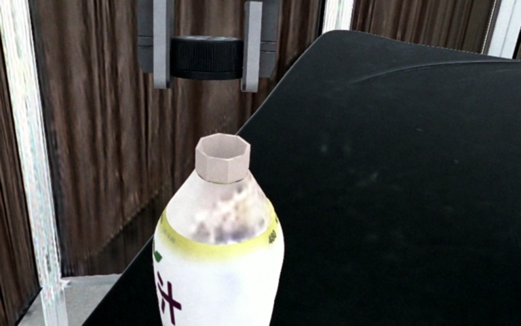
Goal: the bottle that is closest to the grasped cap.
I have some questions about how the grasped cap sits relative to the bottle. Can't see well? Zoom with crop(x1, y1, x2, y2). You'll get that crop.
crop(120, 30, 300, 210)
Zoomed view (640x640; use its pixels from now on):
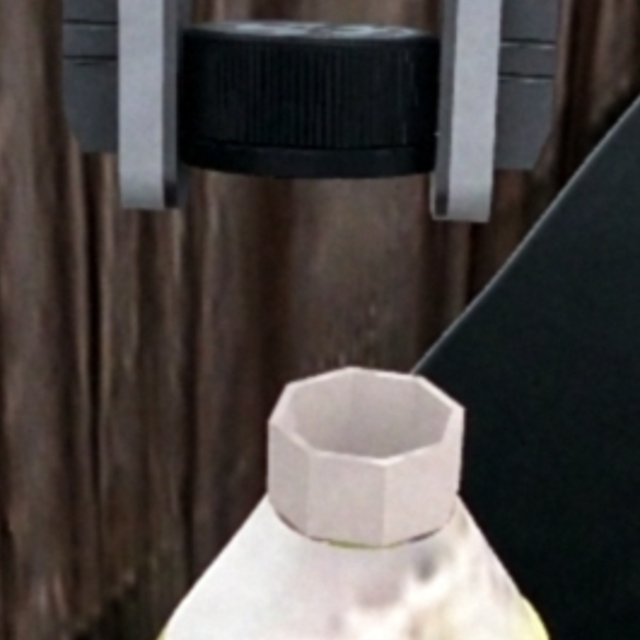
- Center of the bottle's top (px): (368, 413)
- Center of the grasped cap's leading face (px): (310, 162)
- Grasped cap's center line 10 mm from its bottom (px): (311, 80)
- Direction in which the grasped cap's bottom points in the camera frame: [-0.04, 0.97, 0.26]
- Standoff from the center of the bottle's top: 35.2 mm
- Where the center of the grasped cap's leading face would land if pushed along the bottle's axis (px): (305, 410)
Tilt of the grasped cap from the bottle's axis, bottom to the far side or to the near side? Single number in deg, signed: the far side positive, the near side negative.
-16
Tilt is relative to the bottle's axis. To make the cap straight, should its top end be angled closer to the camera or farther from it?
It should be angled closer to the camera.
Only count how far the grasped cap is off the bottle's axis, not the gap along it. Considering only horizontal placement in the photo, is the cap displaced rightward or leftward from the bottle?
It's displaced leftward.
